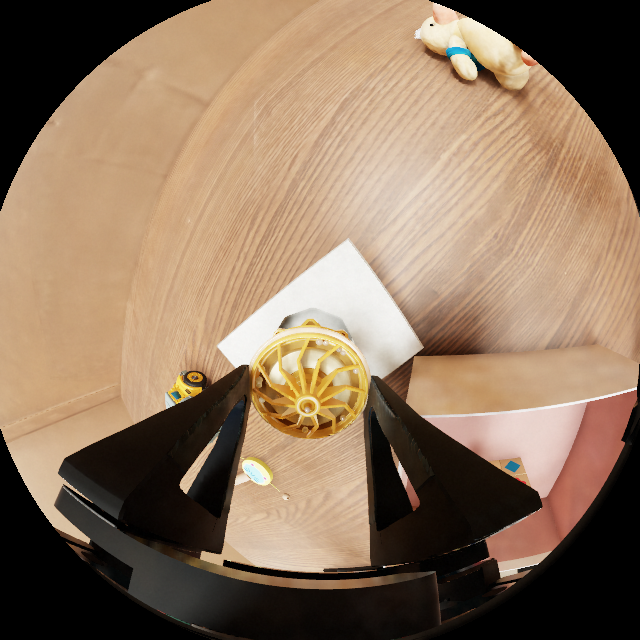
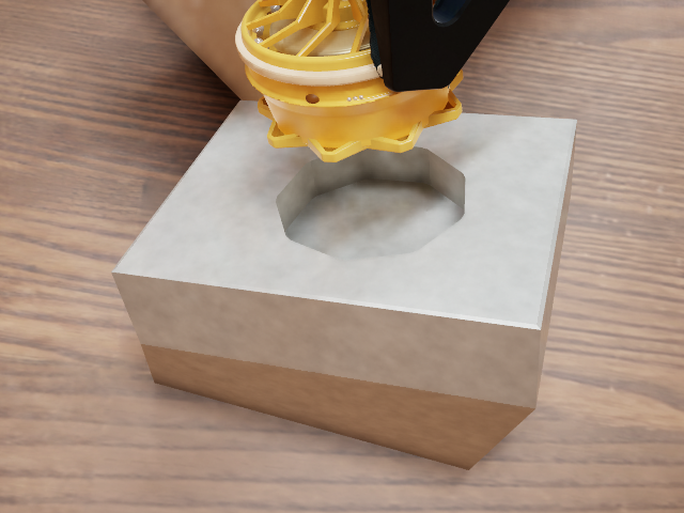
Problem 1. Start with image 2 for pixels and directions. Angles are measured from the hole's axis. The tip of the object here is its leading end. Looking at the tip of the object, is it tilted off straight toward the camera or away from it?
Away
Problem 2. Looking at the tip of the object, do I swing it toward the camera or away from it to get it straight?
Toward
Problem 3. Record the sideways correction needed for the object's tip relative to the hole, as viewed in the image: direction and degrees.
Left, 2°
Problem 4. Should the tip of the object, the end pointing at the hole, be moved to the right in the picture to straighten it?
No
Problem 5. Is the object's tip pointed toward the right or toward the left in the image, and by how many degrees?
Toward the right, 2°
